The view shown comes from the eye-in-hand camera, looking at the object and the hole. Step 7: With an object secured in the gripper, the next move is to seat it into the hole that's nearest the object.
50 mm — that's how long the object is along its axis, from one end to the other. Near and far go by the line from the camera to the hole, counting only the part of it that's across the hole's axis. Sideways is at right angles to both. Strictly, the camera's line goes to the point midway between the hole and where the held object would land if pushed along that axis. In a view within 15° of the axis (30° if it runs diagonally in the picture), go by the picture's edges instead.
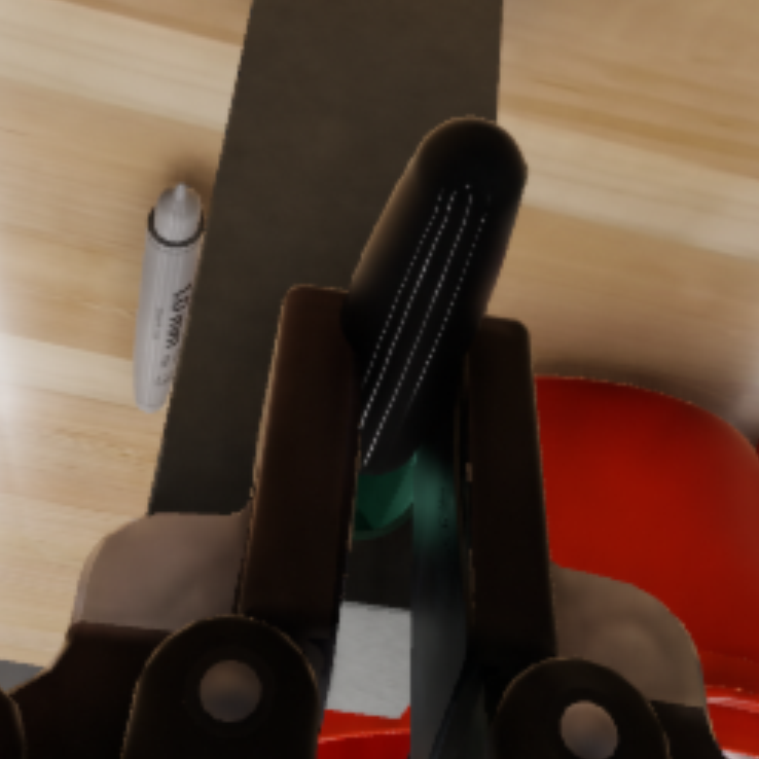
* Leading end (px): [368, 419]
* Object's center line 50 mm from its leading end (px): [481, 144]
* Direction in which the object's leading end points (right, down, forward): [-0.21, 0.62, 0.75]
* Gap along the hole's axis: 10.3 mm
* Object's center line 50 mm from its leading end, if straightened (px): [483, 146]
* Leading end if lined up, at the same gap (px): [373, 420]
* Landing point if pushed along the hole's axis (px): [352, 458]
